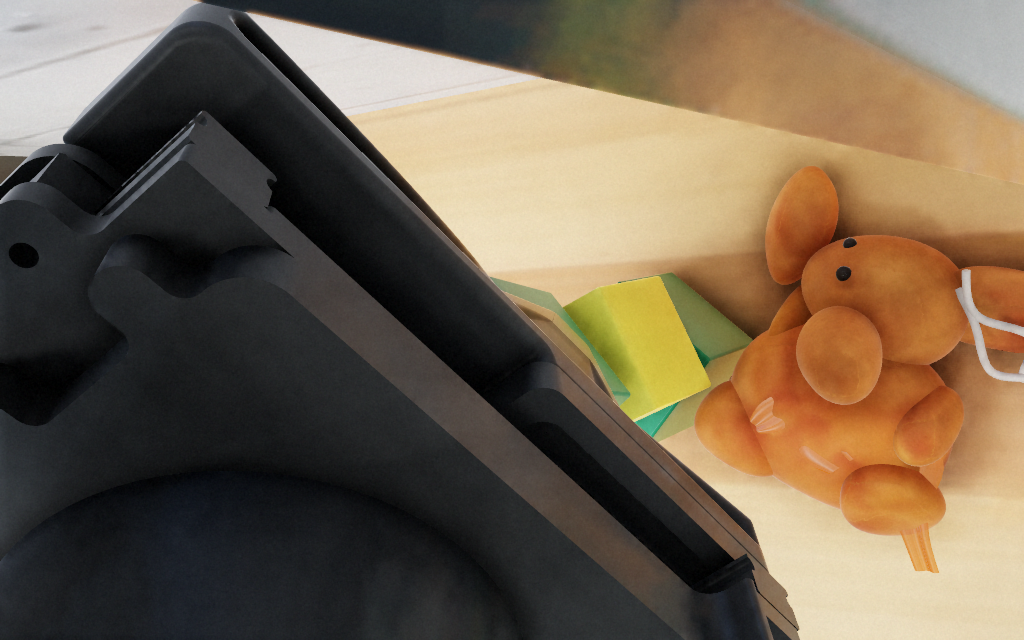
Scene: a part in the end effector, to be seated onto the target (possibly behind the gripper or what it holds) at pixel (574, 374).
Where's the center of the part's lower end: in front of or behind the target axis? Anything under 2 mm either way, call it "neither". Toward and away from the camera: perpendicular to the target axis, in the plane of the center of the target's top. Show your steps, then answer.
Leading end at (544, 386), target at (574, 374)
Gap along the axis ≈ 4.9 mm
Pushed straight on, it lands at (556, 382)
Its miss has a component of 19.7 px away from the viewer
Scale that way ≈ 3.87 px/mm
Offset = 19.7 / 3.87 = 5.1 mm
So: behind
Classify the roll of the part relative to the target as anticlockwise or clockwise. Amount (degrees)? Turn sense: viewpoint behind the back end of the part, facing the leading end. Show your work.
Across its leading end, its midline runs from (499, 429) to (590, 341)
Matched to the target, that would run from (490, 412) to (600, 359)
So it's rolled about 18° anticlockwise
So: 18° anticlockwise
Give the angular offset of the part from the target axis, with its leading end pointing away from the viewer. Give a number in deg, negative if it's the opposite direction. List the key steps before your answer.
Leading end at (544, 386)
10 mm back along its center line: (522, 384)
If it were straight, that would be at (518, 394)
The difference has a component of 5.9 px toward the viewer
At about 3.95 px/mm, that's 5.9 / 3.95 = 1.5 mm
Its back end leans asin(1.5 / 10) = 9° that way, so its leading end points away from the viewer
So: +9
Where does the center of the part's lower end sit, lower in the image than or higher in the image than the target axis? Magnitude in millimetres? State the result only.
0.6 mm lower
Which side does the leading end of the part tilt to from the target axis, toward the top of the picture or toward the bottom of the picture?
down
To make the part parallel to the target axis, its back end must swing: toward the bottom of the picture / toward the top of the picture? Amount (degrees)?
10° down
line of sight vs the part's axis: 27°
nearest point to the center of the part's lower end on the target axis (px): (562, 378)
